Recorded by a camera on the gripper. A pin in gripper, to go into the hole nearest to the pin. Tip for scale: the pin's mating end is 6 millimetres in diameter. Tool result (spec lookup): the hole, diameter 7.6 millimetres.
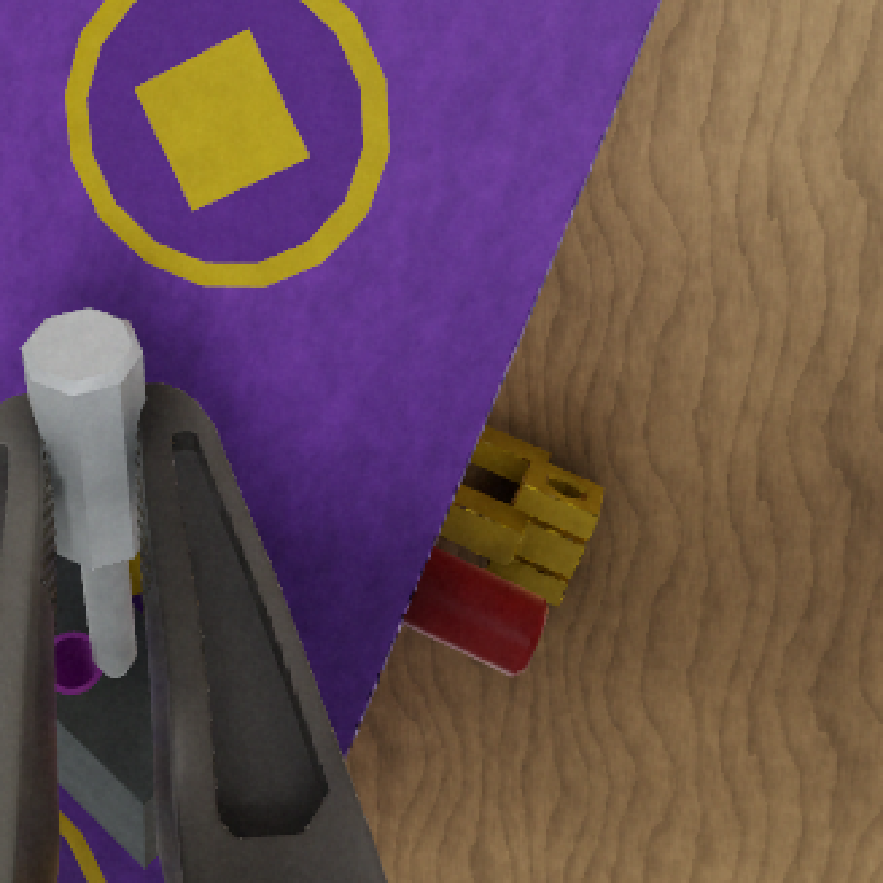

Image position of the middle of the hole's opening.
[72, 662]
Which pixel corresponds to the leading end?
[115, 668]
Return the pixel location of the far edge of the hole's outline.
[70, 637]
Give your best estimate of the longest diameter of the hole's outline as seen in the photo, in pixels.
53 px
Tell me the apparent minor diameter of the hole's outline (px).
50 px
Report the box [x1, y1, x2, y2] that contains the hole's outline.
[46, 637, 98, 688]
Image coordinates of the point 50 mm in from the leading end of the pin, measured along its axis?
[89, 426]
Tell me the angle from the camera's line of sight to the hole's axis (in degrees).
20 degrees
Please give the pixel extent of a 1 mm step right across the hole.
6.8
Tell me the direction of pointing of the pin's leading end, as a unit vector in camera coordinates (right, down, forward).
[0.02, 0.76, 0.65]
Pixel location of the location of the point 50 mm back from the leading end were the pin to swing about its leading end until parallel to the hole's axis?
[104, 502]
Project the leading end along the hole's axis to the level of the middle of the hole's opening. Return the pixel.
[118, 700]
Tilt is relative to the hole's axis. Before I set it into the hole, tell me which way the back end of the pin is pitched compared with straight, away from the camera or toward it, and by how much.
Away from the camera by 12°
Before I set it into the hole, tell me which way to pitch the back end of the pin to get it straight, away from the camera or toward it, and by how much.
Toward the camera by 12°
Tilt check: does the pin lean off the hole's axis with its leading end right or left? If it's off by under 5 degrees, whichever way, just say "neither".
neither
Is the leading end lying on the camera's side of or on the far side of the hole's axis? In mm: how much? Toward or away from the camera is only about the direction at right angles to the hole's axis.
Camera's side, 6.4 mm
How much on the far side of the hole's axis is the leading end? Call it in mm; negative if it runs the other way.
-6.4
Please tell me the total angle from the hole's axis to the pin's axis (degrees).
12 degrees
